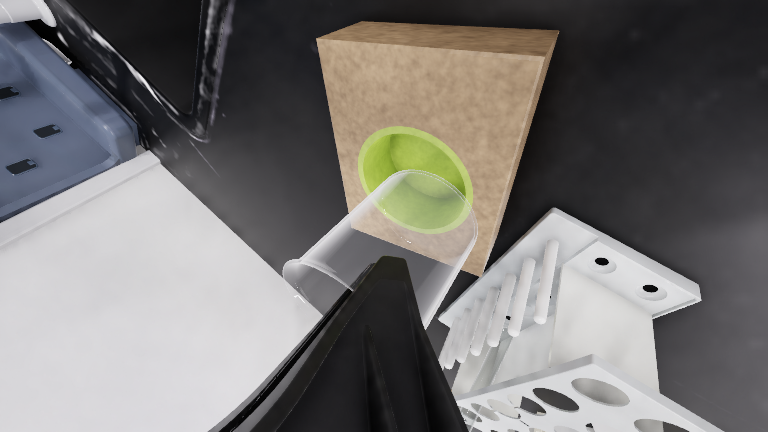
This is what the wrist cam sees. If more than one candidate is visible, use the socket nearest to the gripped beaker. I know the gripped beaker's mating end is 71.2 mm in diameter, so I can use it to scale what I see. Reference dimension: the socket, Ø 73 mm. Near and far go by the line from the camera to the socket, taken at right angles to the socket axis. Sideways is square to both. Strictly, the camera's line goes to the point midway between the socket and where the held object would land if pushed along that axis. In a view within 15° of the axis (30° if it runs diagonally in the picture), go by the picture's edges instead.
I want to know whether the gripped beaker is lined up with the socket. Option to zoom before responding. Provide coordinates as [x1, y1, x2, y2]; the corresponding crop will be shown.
[300, 20, 570, 290]
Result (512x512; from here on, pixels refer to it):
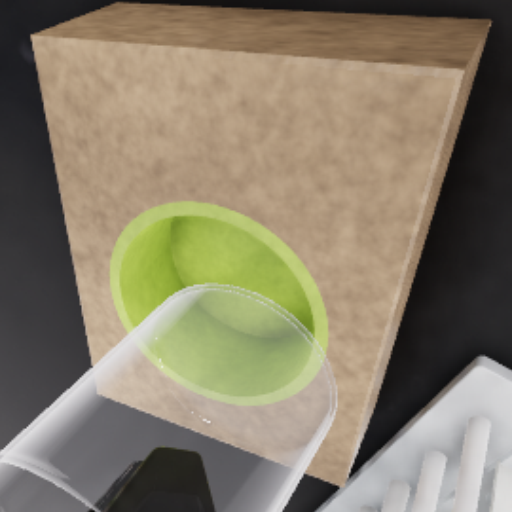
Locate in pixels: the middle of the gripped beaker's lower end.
(240, 370)
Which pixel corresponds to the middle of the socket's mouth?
(209, 315)
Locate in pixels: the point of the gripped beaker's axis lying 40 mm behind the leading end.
(179, 444)
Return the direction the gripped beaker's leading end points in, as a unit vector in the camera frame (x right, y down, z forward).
[0.55, -0.58, 0.60]
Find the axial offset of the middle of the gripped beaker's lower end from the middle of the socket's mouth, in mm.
3.9 mm
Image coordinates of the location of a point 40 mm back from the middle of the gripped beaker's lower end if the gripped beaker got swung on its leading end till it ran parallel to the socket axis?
(187, 450)
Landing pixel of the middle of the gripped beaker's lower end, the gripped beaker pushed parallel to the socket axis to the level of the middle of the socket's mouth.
(244, 363)
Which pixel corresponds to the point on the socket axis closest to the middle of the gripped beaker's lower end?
(204, 321)
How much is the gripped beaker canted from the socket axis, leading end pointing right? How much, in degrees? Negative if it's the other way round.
4
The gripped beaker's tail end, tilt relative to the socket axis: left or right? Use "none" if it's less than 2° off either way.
left
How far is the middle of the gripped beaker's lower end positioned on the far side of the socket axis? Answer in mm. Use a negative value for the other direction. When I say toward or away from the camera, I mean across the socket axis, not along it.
9.4
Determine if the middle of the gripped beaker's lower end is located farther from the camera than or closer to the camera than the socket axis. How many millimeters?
farther, 9.4 mm
